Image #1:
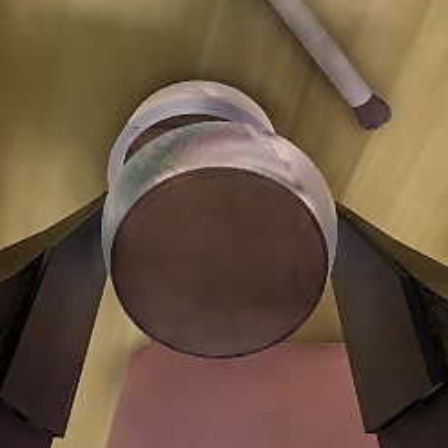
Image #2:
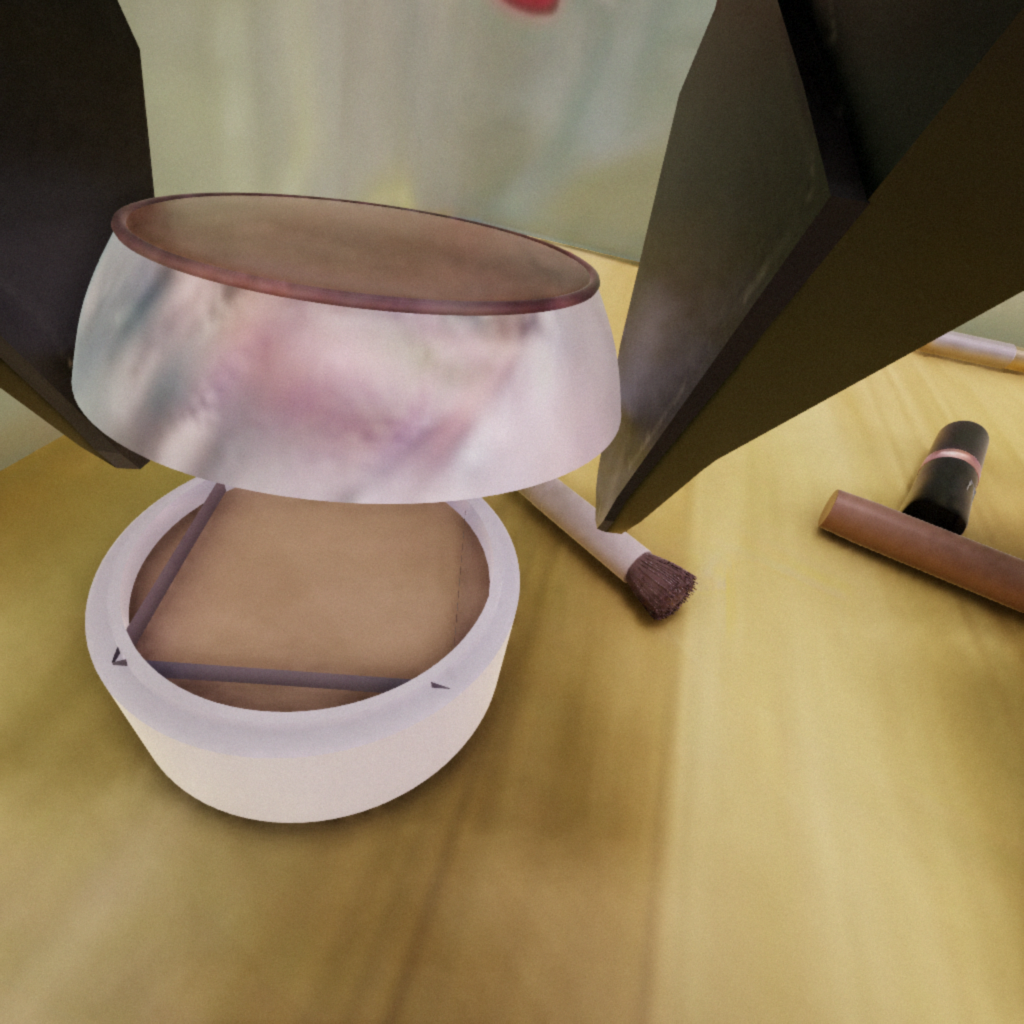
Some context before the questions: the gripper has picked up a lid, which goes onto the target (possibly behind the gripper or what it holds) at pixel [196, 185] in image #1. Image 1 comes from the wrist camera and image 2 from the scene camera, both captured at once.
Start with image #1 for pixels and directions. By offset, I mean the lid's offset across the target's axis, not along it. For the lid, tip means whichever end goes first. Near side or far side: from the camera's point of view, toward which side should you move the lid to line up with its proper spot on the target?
Far side
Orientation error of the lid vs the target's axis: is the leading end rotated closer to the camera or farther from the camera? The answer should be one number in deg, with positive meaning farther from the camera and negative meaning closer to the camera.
7
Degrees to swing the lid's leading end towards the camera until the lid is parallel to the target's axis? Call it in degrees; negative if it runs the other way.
7
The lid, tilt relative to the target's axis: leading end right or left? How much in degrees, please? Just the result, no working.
0 deg
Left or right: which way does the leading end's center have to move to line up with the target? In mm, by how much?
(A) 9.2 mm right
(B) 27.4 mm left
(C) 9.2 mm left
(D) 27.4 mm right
C
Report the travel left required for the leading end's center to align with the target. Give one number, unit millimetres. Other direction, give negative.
9.2
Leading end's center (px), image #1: (219, 234)
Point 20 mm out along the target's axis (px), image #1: (193, 215)
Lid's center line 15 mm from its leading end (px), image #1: (219, 263)
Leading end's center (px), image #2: (377, 364)
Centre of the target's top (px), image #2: (322, 552)
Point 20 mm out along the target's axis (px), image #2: (313, 467)
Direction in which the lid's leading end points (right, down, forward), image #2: [-0.15, 0.82, 0.55]
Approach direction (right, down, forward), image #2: [-0.14, 0.74, 0.65]
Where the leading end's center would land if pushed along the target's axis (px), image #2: (380, 538)
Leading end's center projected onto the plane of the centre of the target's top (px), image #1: (220, 175)
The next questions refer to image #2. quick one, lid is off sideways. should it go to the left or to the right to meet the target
to the left
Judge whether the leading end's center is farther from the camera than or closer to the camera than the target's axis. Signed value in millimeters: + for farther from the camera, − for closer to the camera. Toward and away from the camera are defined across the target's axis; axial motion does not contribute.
2.5
